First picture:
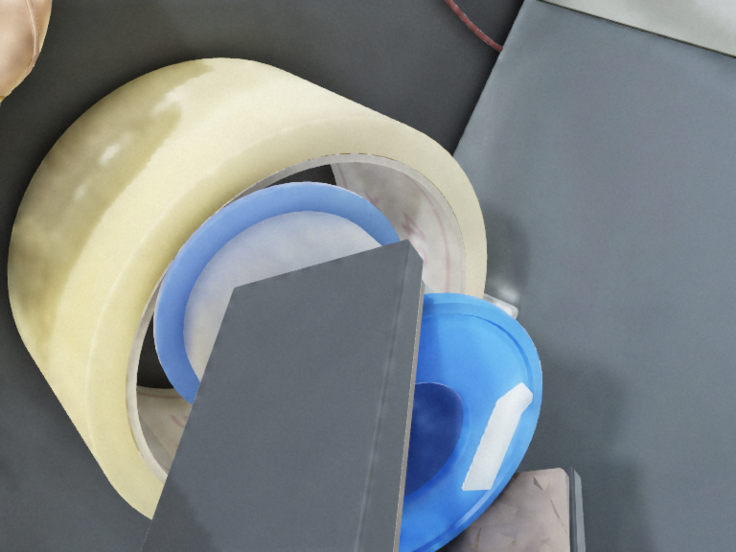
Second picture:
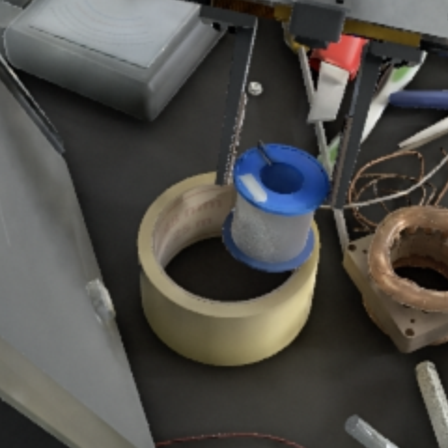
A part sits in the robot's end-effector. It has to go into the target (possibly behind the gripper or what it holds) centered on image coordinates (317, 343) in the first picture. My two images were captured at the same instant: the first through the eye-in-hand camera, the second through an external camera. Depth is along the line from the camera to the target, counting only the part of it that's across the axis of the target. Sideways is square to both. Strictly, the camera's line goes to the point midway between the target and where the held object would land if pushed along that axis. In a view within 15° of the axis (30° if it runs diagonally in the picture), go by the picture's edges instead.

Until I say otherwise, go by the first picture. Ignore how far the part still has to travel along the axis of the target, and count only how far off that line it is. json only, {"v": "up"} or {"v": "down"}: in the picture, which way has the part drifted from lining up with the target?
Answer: {"v": "up"}
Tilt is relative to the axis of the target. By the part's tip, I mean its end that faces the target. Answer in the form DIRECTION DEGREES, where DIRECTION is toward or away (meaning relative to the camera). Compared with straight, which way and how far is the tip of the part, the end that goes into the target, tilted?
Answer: away 5
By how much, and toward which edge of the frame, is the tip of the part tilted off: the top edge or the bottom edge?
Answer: 6° toward the top edge
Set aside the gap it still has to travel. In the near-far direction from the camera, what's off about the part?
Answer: It's too near the camera.
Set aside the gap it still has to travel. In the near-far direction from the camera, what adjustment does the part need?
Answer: Move it farther from the camera.
